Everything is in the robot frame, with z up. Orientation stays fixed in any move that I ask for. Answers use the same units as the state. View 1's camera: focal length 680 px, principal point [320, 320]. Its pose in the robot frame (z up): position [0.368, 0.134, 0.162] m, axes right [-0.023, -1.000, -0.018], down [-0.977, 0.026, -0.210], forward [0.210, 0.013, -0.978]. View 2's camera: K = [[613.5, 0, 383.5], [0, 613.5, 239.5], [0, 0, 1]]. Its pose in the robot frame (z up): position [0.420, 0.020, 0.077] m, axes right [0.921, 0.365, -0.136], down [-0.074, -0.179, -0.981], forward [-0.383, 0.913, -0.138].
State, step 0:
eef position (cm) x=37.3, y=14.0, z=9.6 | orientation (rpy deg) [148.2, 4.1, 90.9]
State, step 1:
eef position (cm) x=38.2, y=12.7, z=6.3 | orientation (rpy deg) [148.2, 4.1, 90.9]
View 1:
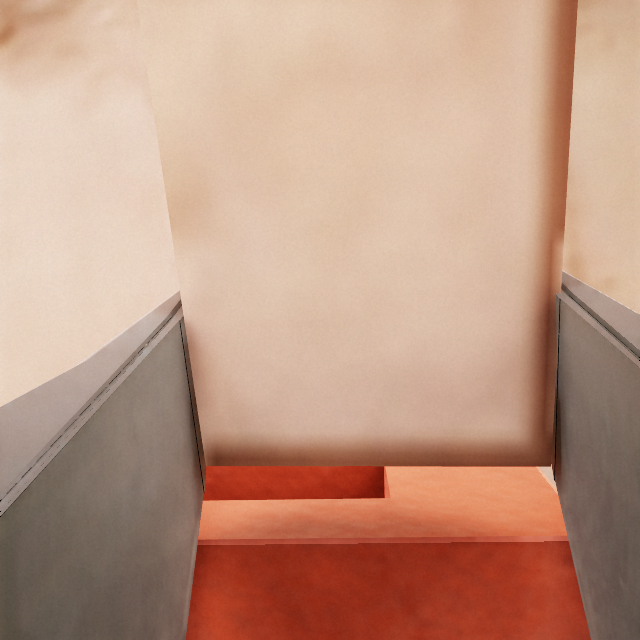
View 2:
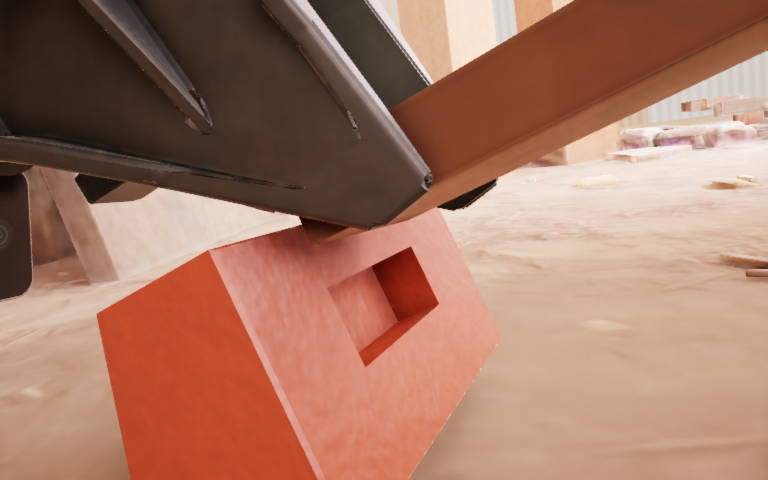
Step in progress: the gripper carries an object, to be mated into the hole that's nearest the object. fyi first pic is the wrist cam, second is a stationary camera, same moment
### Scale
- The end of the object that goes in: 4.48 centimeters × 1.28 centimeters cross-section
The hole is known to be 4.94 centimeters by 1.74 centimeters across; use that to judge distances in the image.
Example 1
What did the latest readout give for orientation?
[148.2, 4.1, 90.9]
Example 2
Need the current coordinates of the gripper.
x=38.2, y=12.7, z=6.3
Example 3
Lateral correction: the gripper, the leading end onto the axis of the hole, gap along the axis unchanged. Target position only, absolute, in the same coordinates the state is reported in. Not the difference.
x=39.0, y=14.8, z=4.2
